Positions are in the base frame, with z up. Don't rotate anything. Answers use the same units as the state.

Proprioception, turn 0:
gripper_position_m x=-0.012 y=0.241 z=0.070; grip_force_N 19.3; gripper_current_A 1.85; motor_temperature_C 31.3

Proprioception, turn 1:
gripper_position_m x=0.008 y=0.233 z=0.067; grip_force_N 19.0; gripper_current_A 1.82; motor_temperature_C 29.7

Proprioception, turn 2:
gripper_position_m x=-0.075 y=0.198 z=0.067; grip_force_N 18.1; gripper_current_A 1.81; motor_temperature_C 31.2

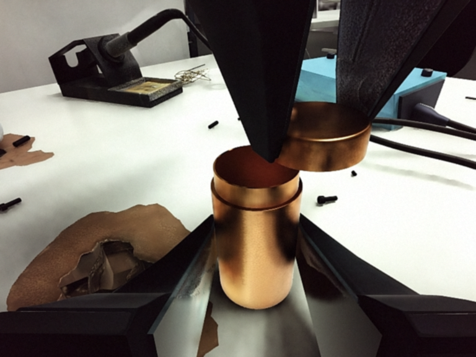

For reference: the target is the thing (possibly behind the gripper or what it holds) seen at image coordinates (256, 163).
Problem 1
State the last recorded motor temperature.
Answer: 31.2 C
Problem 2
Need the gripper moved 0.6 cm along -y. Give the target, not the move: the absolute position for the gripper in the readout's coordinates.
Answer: x=-0.075 y=0.192 z=0.067
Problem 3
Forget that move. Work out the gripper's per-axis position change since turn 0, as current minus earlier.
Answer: x=-0.063 y=-0.043 z=-0.003
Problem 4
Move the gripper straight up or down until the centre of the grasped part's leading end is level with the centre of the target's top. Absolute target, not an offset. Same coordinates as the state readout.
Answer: x=-0.075 y=0.198 z=0.061
